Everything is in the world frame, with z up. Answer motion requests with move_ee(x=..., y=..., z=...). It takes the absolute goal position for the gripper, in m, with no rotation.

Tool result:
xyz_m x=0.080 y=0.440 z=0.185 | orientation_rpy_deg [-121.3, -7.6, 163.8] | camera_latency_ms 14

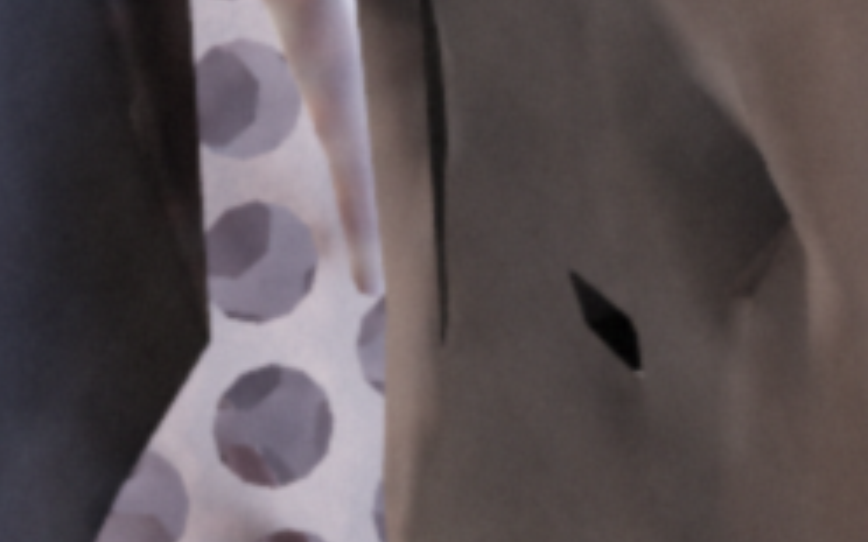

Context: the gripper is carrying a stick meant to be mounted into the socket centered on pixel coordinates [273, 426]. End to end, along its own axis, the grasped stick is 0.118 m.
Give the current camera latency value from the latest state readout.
14 ms
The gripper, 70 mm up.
move_ee(x=0.080, y=0.440, z=0.255)
